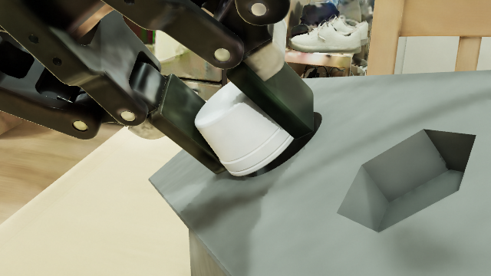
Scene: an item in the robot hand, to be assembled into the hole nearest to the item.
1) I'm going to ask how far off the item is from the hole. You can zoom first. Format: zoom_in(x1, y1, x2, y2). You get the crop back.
zoom_in(190, 70, 350, 230)
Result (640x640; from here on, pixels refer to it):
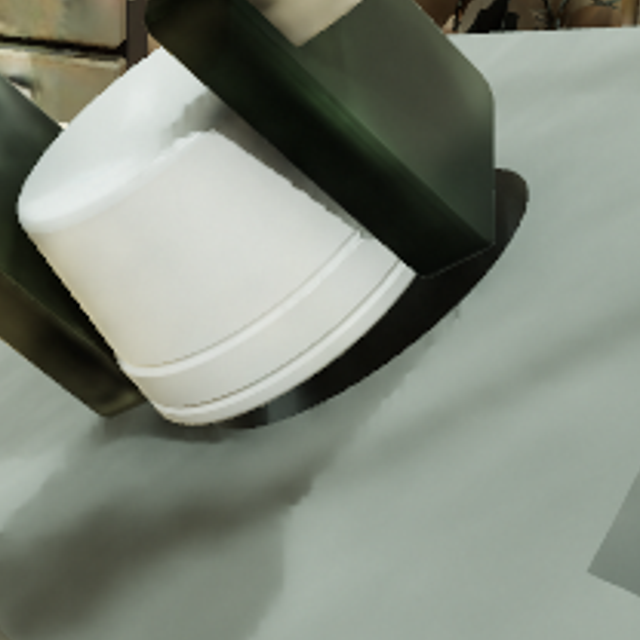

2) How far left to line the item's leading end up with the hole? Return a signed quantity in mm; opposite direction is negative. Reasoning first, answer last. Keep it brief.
Leading end at [297, 298], hole at [362, 295]
Gap along the axis ≈ 3.4 mm
Pushed straight in, it lands at [318, 325]
Its miss has a component of 52.7 px left
Scale that way ≈ 10.84 px/mm
Offset = 52.7 / 10.84 = 4.9 mm
Final answer: -4.9

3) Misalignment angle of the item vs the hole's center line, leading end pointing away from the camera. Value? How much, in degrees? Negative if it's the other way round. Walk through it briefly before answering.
If it were straight, the item would be seen about 72° from end-on
It's seen about 68° from end-on
Its tail end leans 72 - 68 = 4° closer to the camera, so its leading end points farther from the camera
Final answer: 4

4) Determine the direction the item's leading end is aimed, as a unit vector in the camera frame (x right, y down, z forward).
[0.60, 0.72, 0.35]

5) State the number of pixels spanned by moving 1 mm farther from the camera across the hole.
3.5

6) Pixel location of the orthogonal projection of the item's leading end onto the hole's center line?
[340, 267]
